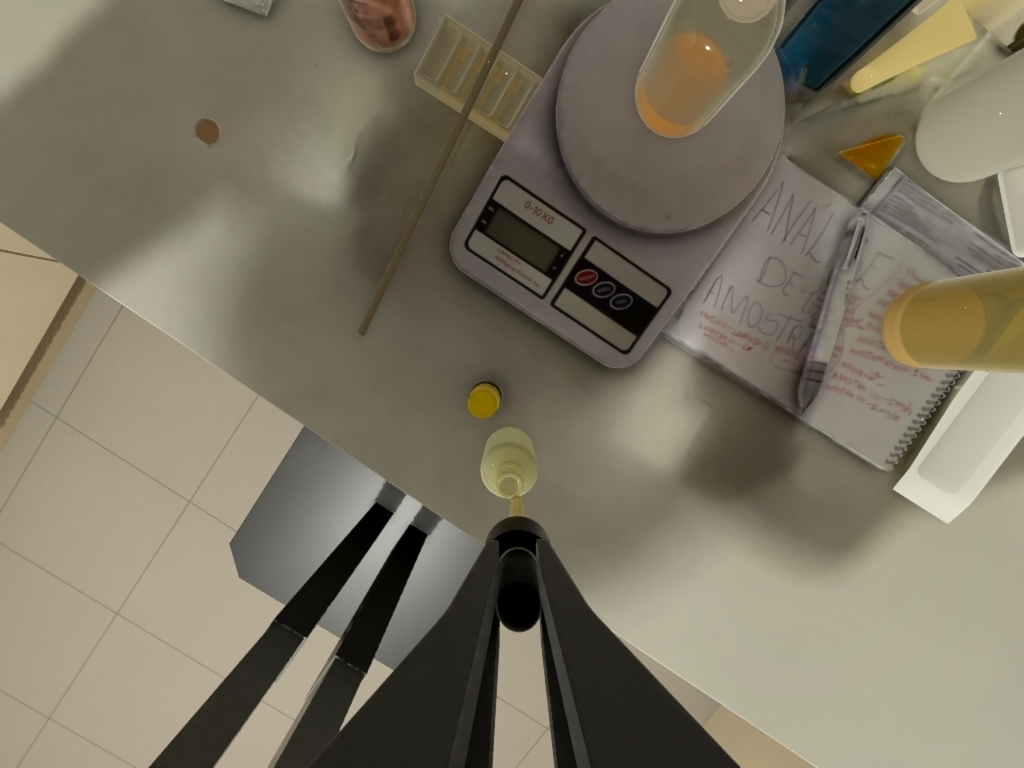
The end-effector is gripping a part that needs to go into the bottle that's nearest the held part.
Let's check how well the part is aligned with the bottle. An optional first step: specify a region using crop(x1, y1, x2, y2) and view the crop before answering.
crop(470, 450, 570, 550)
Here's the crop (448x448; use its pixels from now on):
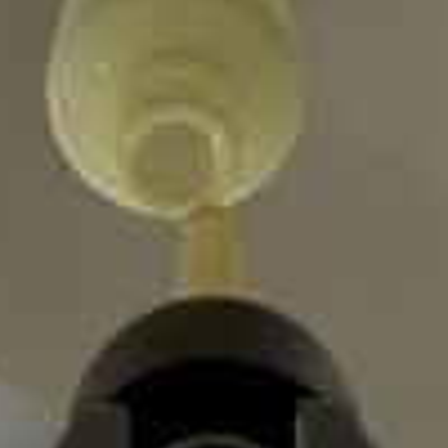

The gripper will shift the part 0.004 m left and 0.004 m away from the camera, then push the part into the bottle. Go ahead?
Not yet. Tilt the part's rear end 8.6 deg away from the camera, pivoting on its leading end. Then make that move, and slide it straight in.

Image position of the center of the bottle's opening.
(177, 160)

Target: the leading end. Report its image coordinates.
(209, 220)

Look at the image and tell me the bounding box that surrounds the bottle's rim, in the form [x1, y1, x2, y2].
[136, 121, 218, 200]

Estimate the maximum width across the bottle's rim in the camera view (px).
82 px

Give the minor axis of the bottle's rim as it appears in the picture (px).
79 px

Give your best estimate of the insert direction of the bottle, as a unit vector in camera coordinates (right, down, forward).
[-0.01, -0.10, 0.99]

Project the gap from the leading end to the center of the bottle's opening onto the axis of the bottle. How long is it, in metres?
0.028 m

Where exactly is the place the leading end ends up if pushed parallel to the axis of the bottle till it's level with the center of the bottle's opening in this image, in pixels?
(204, 129)

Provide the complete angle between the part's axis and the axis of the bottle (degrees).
8.6 deg

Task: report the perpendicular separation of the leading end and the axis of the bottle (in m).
0.006 m
